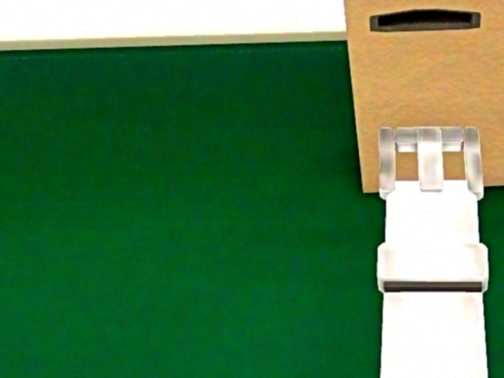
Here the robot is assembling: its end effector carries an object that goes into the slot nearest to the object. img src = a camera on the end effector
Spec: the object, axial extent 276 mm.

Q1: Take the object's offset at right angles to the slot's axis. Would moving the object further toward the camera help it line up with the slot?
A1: No

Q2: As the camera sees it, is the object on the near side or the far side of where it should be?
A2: the near side

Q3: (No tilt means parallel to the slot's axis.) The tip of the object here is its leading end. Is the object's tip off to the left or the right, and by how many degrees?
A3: The right, 5°

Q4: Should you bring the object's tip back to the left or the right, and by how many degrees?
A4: The left, 5°

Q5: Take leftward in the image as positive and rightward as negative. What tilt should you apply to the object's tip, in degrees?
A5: 5°

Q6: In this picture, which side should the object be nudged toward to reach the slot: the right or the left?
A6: It should be nudged toward the right.

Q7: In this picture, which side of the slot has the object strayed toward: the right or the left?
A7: It has strayed toward the left.

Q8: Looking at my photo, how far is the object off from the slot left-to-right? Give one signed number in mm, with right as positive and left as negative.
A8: -2 mm
